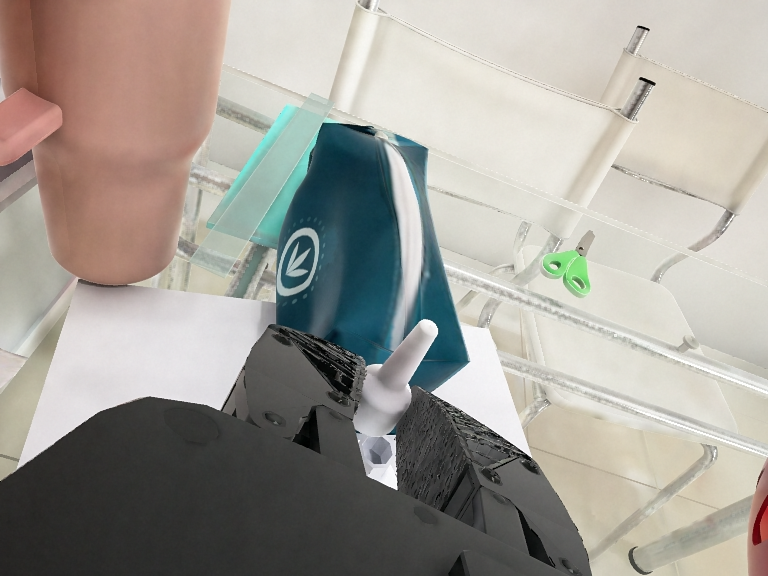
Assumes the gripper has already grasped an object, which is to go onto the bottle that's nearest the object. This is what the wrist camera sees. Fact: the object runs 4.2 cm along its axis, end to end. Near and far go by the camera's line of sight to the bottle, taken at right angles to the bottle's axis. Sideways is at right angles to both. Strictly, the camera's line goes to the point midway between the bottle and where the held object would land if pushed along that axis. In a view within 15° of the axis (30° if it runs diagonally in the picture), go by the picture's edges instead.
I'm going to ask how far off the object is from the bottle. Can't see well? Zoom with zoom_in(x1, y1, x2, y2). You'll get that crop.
zoom_in(220, 270, 460, 510)
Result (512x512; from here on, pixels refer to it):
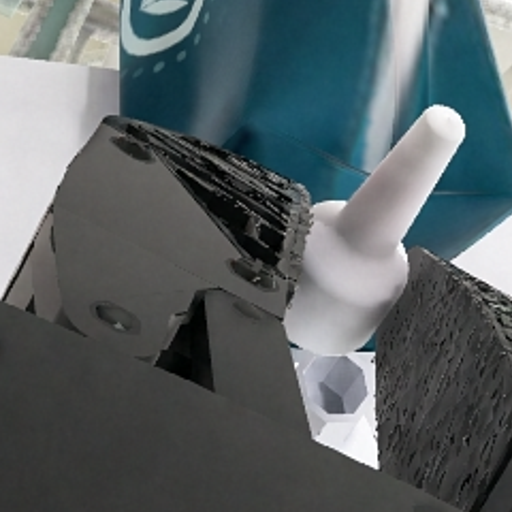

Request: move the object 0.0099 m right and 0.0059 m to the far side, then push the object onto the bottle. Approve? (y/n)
No. Tilt the object's top 2 degrees left and 10 degrees to the near side, pivoting on its lower end. Then make that move, and guide it straight on.

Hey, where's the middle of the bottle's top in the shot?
[336, 383]

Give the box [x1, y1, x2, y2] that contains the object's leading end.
[256, 252, 370, 359]

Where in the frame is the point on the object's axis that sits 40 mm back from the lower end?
[440, 129]

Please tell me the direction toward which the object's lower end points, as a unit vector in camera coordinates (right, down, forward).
[-0.44, 0.71, 0.54]

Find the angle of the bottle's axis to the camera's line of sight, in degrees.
32 degrees

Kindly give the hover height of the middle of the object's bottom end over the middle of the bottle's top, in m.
0.0236 m

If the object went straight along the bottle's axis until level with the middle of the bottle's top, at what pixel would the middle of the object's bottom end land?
[270, 373]
